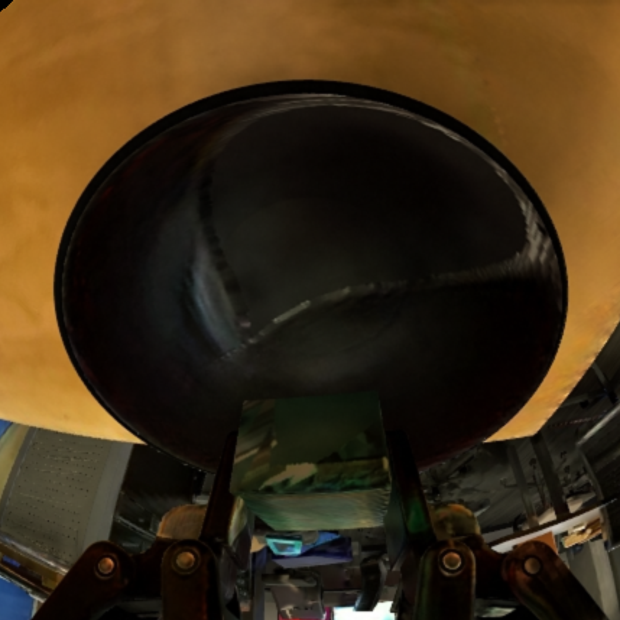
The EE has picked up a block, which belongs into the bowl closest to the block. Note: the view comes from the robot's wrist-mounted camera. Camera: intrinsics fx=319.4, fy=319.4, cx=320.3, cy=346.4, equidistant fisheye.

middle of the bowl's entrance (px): (310, 398)
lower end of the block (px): (319, 431)
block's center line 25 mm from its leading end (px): (319, 505)
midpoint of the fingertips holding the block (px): (318, 448)
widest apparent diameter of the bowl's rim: 504 px
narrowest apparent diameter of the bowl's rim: 394 px
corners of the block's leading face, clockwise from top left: (243, 399), (377, 387), (377, 453), (277, 460)
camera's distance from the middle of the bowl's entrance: 10.1 cm
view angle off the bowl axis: 54 degrees
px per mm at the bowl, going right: 3.2
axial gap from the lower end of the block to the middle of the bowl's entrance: 7.1 mm
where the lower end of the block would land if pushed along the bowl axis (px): (318, 412)

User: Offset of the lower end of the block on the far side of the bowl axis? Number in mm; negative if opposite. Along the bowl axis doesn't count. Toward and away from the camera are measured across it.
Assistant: +8.5

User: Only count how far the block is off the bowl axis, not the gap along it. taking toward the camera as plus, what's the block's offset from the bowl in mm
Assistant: -8.5 mm

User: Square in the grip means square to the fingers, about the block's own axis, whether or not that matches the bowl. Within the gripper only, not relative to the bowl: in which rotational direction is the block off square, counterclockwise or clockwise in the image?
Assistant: Counterclockwise
